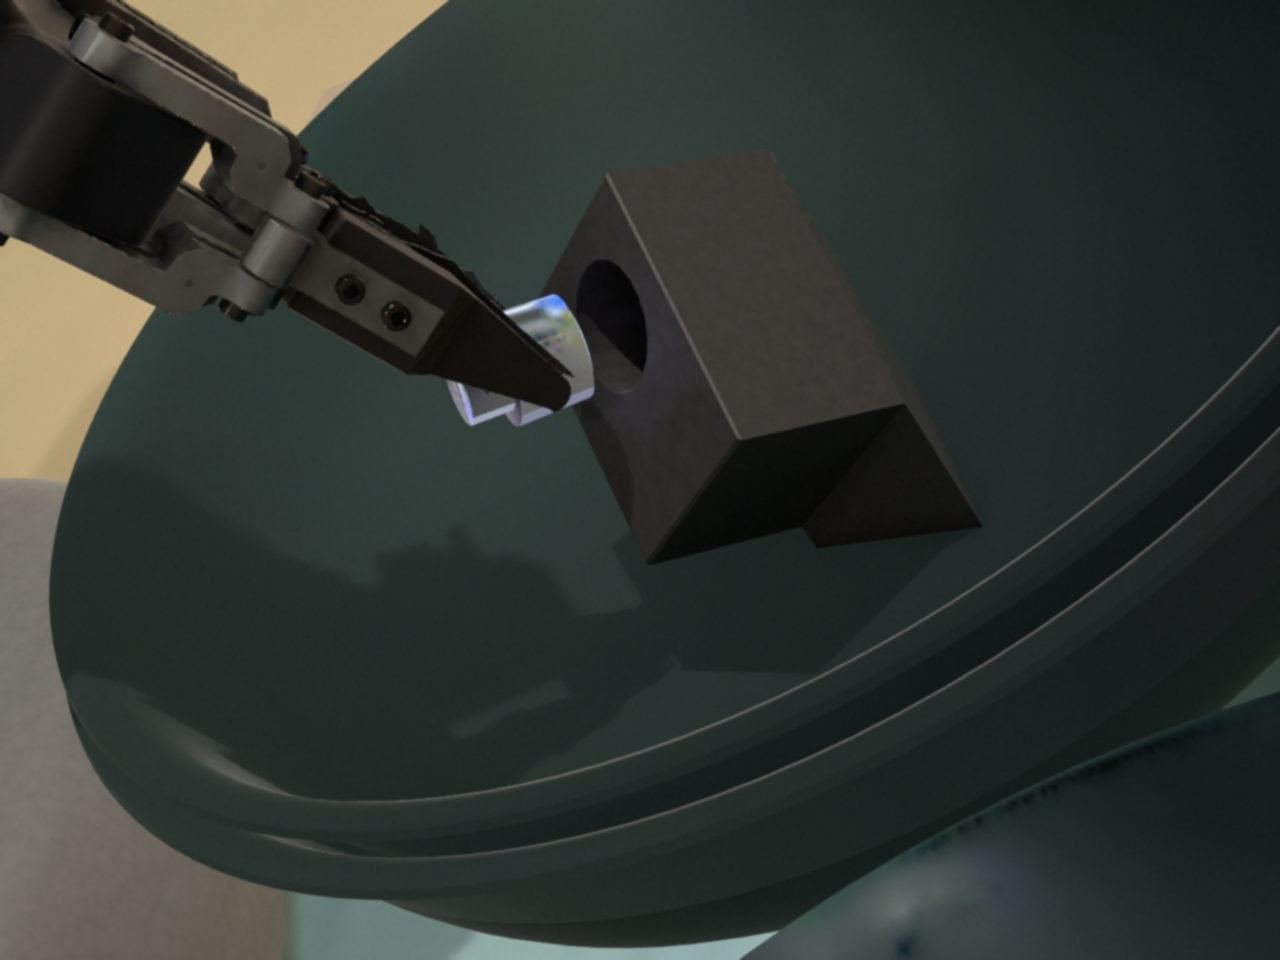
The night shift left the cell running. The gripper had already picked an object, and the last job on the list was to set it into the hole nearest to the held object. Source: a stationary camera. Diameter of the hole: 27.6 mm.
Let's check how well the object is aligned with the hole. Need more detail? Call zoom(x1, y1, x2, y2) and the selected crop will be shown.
zoom(390, 230, 680, 520)
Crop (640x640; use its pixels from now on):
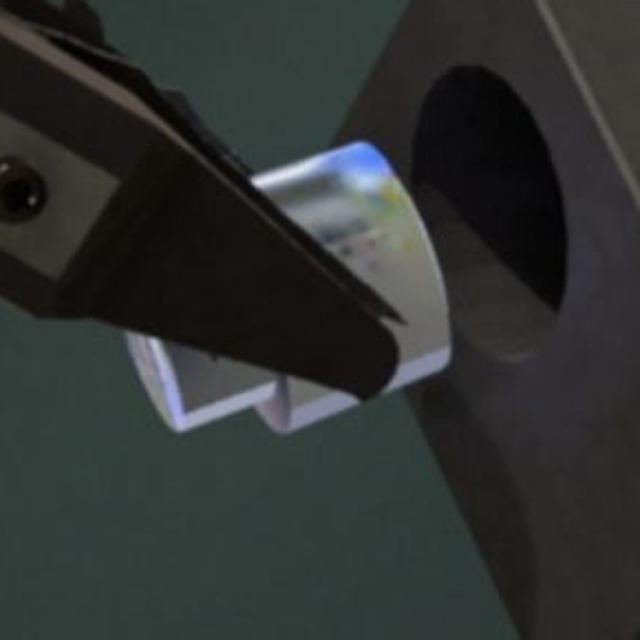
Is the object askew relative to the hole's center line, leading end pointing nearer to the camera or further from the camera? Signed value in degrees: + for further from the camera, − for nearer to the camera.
-15
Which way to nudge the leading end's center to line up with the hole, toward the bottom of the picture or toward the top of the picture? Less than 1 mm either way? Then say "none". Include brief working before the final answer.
Leading end at (410, 252), hole at (487, 213)
Gap along the axis ≈ 8.6 mm
Pushed straight in, it lands at (491, 236)
Its miss has a component of 23.5 px toward the bottom of the picture
Scale that way ≈ 10.86 px/mm
Offset = 23.5 / 10.86 = 2.2 mm
So: Up
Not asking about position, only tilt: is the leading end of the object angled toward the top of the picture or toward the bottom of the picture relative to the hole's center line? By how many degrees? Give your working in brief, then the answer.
Leading end at (410, 252)
20 mm back along its center line: (209, 326)
If it were straight, that would be at (218, 289)
The difference has a component of 35.0 px toward the bottom of the picture
At about 11.14 px/mm, that's 35.0 / 11.14 = 3.1 mm
Its back end leans asin(3.1 / 20) = 9° that way, so its leading end points toward the top of the picture
So: Up, 9°
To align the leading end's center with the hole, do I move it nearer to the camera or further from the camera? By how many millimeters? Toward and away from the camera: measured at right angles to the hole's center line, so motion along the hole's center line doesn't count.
Nearer, 0.2 mm
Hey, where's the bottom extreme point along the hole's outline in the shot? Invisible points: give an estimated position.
(516, 362)
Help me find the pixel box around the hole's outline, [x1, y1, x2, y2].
[411, 64, 567, 360]
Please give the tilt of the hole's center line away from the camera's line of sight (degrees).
60°
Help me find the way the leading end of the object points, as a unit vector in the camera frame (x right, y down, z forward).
[0.90, -0.35, 0.25]
